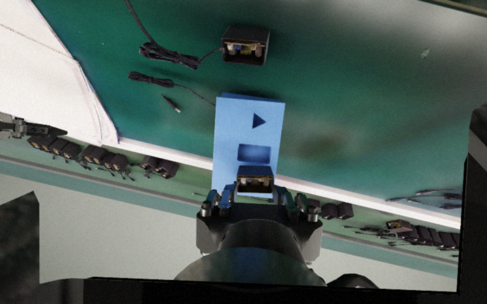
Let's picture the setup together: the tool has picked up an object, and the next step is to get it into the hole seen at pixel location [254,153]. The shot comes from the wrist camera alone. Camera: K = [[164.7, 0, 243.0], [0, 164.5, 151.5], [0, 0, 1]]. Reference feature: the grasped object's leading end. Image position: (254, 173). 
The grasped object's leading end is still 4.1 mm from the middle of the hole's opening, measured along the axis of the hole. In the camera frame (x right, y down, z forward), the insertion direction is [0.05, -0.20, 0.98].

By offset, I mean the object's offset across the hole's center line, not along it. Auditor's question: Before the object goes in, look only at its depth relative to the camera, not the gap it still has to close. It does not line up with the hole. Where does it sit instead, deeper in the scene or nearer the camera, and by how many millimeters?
Deeper in the scene, 30.1 mm
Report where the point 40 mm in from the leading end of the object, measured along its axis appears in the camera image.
(255, 184)
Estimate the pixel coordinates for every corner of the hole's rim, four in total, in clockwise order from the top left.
(238, 143), (271, 146), (269, 164), (237, 160)
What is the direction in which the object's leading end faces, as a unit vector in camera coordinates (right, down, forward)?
[0.05, -0.23, 0.97]
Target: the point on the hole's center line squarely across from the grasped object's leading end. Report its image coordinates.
(254, 154)
